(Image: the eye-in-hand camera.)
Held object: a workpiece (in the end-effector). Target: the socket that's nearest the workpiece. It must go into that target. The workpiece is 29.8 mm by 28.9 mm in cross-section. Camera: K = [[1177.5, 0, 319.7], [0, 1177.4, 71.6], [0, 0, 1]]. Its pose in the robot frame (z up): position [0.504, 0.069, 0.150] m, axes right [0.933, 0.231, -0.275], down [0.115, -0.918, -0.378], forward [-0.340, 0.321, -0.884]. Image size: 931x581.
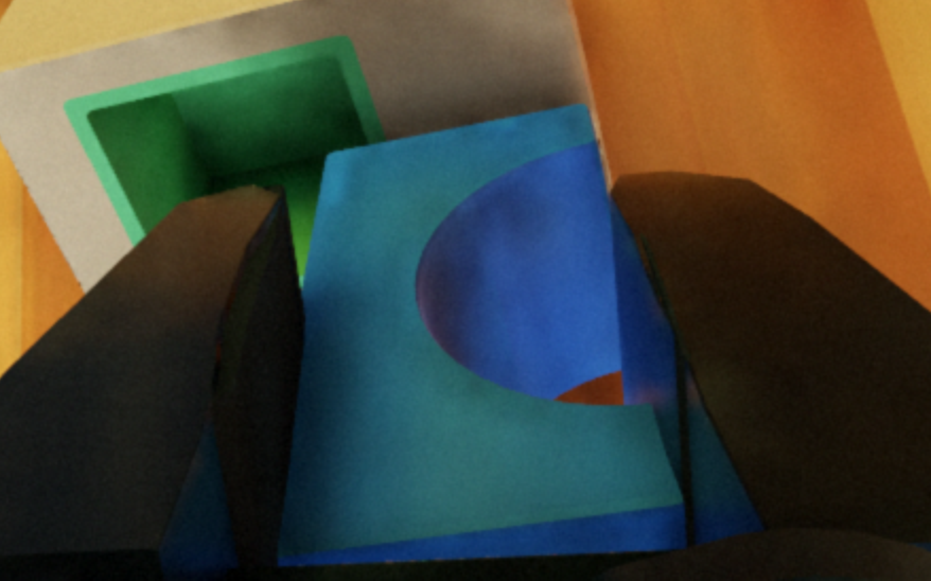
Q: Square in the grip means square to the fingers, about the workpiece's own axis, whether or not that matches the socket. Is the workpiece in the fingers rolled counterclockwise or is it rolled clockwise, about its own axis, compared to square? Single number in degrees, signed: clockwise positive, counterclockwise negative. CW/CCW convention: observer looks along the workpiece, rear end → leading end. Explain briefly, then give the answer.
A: Across its leading end, its midline runs from (355, 257) to (609, 211)
Square in the fingers, that would run from (352, 244) to (611, 224)
So it's rolled about 7° counterclockwise
Answer: -7
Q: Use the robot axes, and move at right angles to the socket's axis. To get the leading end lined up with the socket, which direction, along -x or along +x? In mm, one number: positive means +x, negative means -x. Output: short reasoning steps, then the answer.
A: Move right ≈ -27.4 mm, along [0.95, 0.14, -0.26]
Move farther from the camera ≈ -1.0 mm, along [-0.12, -0.62, -0.78]
x: -27.4 × 0.95 + -1.0 × -0.12 = -25.9 mm
Answer: -25.9
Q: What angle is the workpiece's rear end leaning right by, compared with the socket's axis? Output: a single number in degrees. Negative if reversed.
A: -1
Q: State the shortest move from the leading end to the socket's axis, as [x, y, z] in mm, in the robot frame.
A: [-26.0, -3.3, 8.0]
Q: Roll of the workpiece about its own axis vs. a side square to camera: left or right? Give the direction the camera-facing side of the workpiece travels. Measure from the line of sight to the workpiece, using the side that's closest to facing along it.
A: Left
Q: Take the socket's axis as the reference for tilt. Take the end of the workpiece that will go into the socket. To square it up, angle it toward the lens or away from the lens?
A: Toward the lens
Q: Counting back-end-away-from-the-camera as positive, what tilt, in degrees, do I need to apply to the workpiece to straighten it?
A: 8 degrees
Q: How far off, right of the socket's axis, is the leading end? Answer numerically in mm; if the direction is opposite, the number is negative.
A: 27.4
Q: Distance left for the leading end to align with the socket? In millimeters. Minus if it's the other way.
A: 27.4
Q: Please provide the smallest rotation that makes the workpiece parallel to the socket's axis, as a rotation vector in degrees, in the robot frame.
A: [8, 2, -1]
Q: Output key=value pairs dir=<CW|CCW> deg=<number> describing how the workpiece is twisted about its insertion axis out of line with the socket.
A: dir=CW deg=2
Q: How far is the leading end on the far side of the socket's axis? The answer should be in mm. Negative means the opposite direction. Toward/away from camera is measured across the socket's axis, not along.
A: 1.0
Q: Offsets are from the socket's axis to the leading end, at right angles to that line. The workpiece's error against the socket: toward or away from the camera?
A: Away
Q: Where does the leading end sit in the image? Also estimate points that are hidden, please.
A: (480, 234)
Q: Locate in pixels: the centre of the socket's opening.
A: (250, 185)
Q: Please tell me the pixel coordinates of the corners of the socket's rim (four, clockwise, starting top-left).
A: (83, 112), (335, 53), (408, 255), (177, 299)
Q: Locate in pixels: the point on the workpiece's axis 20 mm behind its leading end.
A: (486, 339)
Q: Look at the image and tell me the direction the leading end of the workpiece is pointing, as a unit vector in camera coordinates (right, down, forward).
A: [0.09, -0.40, 0.91]
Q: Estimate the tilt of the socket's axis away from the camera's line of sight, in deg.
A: 38
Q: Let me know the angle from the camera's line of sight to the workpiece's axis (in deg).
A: 31
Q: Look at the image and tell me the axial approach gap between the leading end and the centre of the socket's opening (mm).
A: 4.2
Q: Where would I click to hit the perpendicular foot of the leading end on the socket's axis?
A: (245, 207)
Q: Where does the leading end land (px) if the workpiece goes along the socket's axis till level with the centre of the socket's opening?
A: (479, 211)
